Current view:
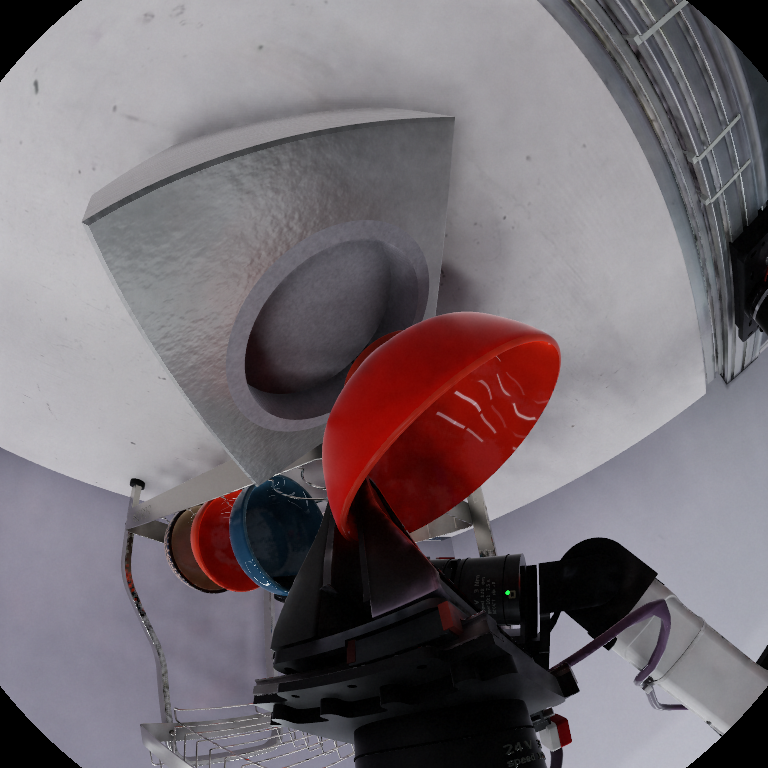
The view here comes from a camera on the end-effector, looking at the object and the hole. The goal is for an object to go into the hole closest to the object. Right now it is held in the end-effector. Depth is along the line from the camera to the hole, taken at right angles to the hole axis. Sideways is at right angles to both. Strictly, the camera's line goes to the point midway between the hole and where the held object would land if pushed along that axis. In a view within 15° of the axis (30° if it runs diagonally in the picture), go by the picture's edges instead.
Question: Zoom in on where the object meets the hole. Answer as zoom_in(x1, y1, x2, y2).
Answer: zoom_in(140, 160, 510, 530)
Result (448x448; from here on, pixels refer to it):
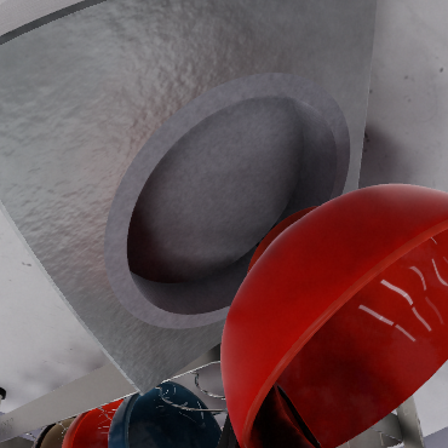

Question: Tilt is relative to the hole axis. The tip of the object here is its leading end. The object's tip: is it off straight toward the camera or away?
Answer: Away, by 8°.

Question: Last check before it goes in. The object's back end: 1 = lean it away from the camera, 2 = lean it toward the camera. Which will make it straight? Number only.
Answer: 1

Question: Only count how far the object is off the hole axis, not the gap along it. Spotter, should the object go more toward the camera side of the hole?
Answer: Yes

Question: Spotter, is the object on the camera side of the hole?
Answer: No

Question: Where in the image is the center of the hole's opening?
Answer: x=245, y=217

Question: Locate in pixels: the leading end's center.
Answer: x=300, y=258

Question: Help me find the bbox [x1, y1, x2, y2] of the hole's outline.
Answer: [126, 95, 336, 314]

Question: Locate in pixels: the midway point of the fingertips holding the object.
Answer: x=273, y=410

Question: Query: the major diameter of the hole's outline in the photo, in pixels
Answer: 255 px

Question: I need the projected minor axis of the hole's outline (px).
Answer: 165 px

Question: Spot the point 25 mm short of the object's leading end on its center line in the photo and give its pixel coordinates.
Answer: x=338, y=297

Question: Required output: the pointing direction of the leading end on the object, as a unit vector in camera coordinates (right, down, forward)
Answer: [-0.54, -0.60, 0.59]

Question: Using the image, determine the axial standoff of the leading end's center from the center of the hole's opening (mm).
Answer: 7.7 mm

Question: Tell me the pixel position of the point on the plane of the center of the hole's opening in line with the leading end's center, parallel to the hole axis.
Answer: x=288, y=247
